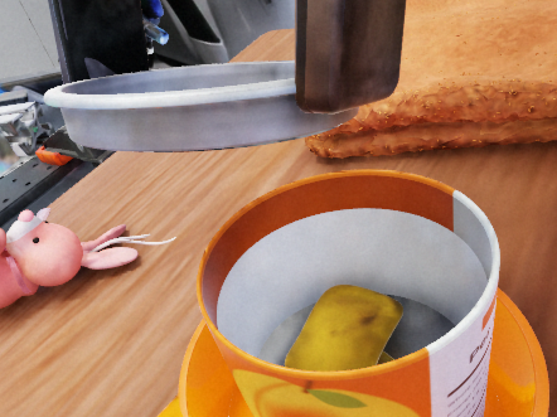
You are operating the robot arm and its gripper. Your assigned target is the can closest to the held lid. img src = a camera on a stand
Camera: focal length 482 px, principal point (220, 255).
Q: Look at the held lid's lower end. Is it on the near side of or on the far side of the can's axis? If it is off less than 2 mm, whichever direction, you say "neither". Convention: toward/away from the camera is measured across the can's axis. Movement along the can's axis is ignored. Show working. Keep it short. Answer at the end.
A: Bottom at (212, 121), can at (332, 251)
Gap along the axis ≈ 30.1 mm
Pushed straight in, it lands at (249, 227)
Its miss has a component of 45.3 px to the far side
Scale that way ≈ 2.66 px/mm
Offset = 45.3 / 2.66 = 17.0 mm
Answer: Far side
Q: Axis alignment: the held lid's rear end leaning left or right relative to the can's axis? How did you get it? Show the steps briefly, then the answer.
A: Bottom at (212, 121)
10 mm back along its center line: (208, 71)
If it were straight, that would be at (197, 76)
The difference has a component of 11.8 px right
At about 4.92 px/mm, that's 11.8 / 4.92 = 2.4 mm
Its rear end leans asin(2.4 / 10) = 14° that way, so its bottom points left
Answer: Right
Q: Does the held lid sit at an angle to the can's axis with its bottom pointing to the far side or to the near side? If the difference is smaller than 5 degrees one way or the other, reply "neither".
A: Near side
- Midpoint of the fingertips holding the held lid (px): (210, 122)
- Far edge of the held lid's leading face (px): (208, 102)
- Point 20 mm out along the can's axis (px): (316, 176)
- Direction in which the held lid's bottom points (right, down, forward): [0.07, 0.90, 0.43]
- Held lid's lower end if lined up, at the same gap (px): (307, 130)
